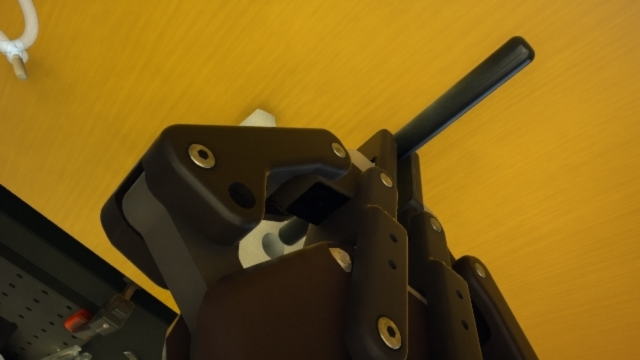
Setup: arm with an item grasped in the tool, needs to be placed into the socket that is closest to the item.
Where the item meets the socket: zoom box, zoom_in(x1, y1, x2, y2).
zoom_in(230, 200, 330, 300)
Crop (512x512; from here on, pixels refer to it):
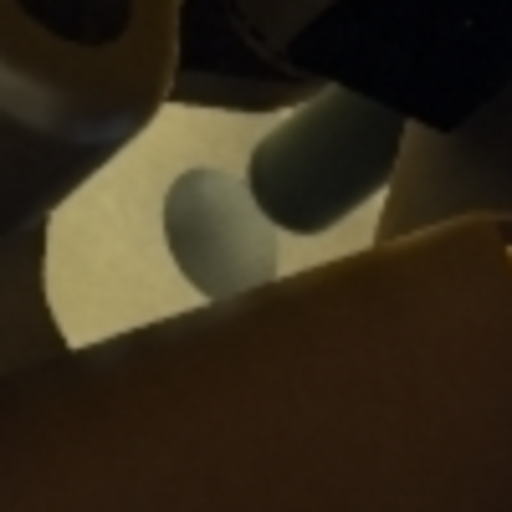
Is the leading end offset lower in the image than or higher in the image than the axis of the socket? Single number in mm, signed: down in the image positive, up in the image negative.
-0.5
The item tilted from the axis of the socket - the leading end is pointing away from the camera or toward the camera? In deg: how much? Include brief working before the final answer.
Leading end at (278, 197)
10 mm back along its center line: (350, 140)
If it were straight, that would be at (354, 154)
The difference has a component of 4.2 px away from the camera
At about 7.64 px/mm, that's 4.2 / 7.64 = 0.5 mm
Its back end leans asin(0.5 / 10) = 3° that way, so its leading end points toward the camera
So: Toward, 3°
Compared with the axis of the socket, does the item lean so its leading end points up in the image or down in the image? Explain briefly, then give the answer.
Leading end at (278, 197)
10 mm back along its center line: (350, 140)
If it were straight, that would be at (354, 154)
The difference has a component of 14.5 px up in the image
At about 11.76 px/mm, that's 14.5 / 11.76 = 1.2 mm
Its back end leans asin(1.2 / 10) = 7° that way, so its leading end points down in the image
So: Down
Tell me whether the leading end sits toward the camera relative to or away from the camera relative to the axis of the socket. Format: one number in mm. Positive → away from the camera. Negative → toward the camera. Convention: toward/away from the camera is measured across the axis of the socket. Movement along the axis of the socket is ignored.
2.9
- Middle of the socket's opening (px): (222, 236)
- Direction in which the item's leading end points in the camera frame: [-0.65, 0.55, 0.51]
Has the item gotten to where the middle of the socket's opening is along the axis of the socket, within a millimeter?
No
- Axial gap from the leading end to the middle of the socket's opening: 5.5 mm
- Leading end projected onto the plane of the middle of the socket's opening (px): (238, 219)
